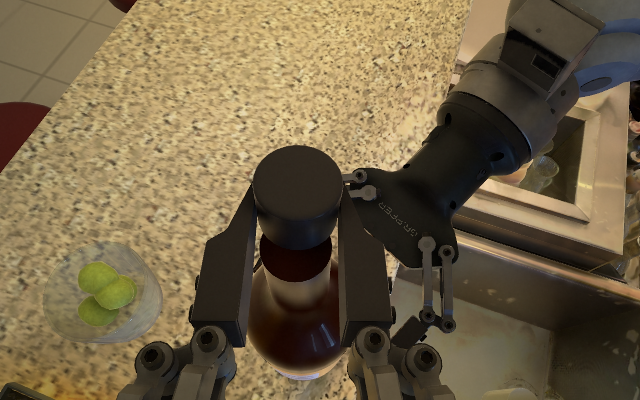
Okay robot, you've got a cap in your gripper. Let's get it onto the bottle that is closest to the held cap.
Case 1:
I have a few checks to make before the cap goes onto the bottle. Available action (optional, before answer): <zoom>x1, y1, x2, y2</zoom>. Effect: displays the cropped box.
<zoom>210, 120, 400, 310</zoom>
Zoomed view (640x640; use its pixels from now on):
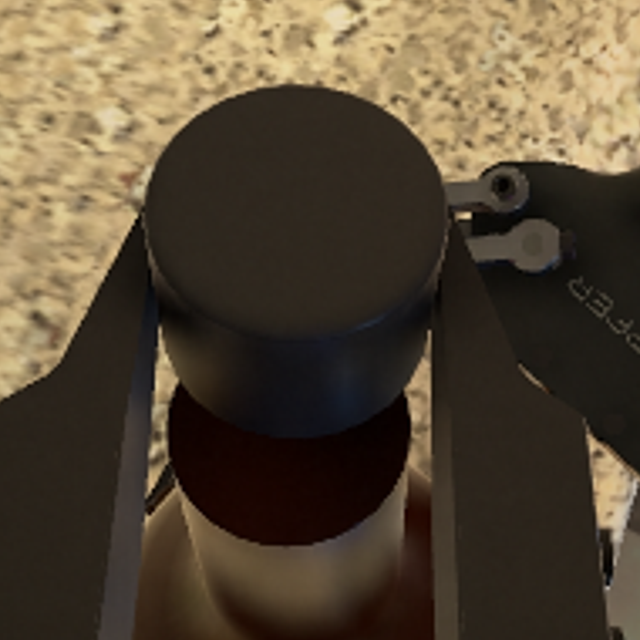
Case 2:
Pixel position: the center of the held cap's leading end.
(295, 314)
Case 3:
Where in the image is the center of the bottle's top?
(288, 422)
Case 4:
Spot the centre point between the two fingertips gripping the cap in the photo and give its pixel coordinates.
(298, 199)
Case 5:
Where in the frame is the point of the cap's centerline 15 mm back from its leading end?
(296, 246)
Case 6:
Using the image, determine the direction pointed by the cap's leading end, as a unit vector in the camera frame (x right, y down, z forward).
[-0.05, 0.50, 0.86]
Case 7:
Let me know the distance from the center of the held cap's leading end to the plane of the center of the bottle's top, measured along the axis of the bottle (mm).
3.0
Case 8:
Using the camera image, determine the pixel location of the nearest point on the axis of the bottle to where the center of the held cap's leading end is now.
(288, 413)
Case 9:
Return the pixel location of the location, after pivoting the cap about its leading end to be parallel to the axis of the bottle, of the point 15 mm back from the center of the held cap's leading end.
(292, 257)
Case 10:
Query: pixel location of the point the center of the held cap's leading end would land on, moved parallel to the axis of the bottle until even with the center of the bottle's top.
(296, 324)
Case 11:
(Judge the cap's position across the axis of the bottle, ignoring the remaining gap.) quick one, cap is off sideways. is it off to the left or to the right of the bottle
to the right
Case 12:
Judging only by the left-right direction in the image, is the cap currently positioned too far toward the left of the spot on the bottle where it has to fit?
No
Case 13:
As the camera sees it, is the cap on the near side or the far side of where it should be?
the far side
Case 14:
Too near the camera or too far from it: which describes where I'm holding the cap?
Too far from it.
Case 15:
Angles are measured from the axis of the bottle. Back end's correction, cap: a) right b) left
b
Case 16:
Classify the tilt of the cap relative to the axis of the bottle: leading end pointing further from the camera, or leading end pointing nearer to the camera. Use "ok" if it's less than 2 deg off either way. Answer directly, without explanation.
Nearer
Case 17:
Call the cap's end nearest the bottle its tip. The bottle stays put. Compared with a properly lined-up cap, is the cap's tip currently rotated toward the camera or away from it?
The tip is rotated 5° toward the camera.
